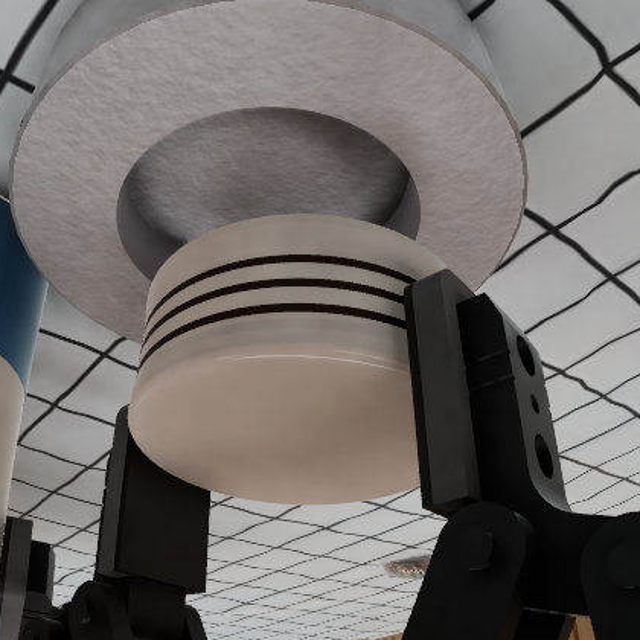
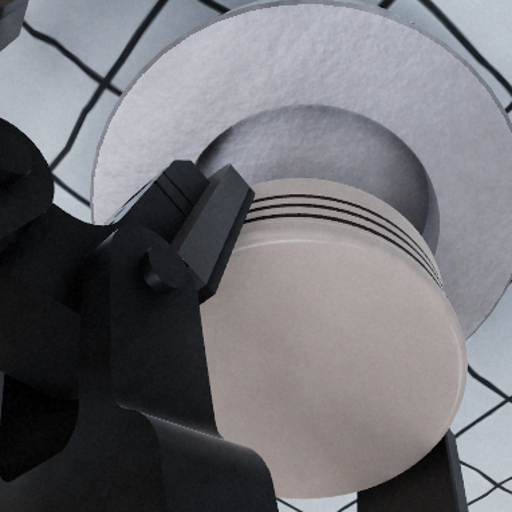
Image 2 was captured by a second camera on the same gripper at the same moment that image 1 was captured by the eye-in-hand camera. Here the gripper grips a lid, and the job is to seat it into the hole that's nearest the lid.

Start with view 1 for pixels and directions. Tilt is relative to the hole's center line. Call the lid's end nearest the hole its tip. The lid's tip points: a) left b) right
b

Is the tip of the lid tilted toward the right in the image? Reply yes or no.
yes

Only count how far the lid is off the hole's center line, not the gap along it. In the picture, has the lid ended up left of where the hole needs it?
No

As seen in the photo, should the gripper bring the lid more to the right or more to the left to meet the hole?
It should bring it more to the left.

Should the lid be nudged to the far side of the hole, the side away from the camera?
No

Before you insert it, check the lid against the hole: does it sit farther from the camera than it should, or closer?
Farther
